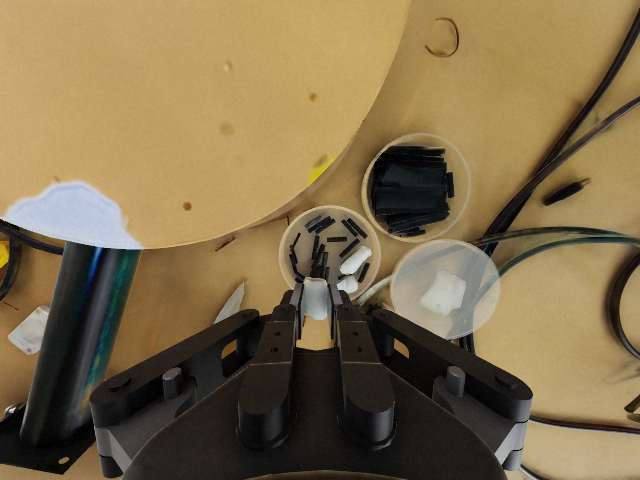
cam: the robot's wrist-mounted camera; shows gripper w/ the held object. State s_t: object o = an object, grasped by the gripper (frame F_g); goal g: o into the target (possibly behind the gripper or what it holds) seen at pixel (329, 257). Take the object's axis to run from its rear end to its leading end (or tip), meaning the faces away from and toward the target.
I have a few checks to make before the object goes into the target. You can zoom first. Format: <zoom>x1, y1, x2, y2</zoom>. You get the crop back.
<zoom>190, 130, 450, 390</zoom>
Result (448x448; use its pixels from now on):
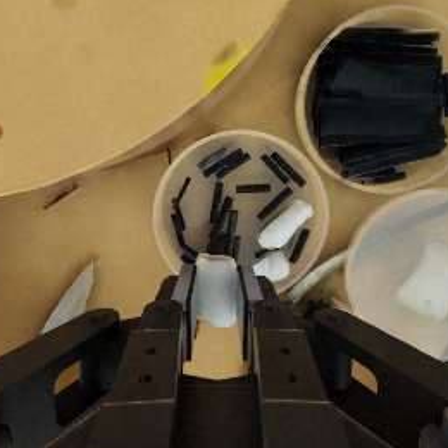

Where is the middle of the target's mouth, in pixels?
(241, 219)

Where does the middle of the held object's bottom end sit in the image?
(216, 286)

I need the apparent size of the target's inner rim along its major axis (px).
170 px

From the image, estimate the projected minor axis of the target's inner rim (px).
164 px

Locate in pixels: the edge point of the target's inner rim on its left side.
(156, 229)

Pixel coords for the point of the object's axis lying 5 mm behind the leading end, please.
(216, 291)

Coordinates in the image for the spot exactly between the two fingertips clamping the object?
(217, 292)

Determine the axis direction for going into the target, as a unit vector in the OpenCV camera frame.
[-0.02, -0.15, 0.99]

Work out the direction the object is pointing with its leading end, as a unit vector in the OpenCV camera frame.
[-0.02, -0.15, 0.99]

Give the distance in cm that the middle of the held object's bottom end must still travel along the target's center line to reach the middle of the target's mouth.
Unclear when looking along the axis: roughly 2.20 to 4.10 cm. A side view would settle it.

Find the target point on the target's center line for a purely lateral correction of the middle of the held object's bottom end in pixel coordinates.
(245, 234)

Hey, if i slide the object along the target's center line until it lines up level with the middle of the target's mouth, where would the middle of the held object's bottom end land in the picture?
(216, 263)

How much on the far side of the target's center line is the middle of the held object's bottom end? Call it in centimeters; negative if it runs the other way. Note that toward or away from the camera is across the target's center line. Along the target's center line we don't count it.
2.23

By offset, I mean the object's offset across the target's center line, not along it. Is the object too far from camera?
Yes

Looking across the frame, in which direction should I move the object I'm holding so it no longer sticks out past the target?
To the right.

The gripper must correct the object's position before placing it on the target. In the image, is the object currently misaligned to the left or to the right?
To the left
